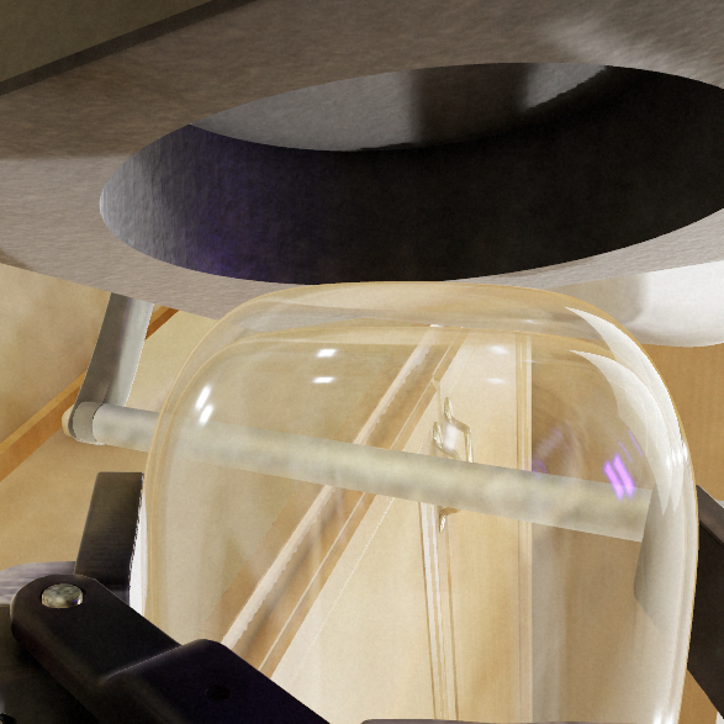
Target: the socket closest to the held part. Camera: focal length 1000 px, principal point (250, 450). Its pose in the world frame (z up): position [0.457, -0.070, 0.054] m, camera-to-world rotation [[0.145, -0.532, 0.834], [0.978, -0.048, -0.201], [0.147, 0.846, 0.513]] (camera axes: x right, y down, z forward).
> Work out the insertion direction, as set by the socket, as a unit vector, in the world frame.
[0.59, 0.00, -0.81]
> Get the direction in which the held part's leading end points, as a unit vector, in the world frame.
[0.50, 0.08, -0.86]
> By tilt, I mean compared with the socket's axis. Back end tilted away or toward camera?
away
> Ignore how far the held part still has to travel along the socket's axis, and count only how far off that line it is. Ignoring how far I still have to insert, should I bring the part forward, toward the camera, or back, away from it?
I should bring it forward.
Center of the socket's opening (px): (421, 209)
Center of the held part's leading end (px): (415, 298)
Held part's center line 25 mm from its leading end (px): (409, 458)
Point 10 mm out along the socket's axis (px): (425, 283)
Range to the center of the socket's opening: 13.9 cm
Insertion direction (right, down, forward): [-0.03, -1.00, 0.07]
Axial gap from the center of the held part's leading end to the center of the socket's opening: 6.8 mm
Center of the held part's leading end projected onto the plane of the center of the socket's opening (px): (413, 254)
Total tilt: 7.7 deg
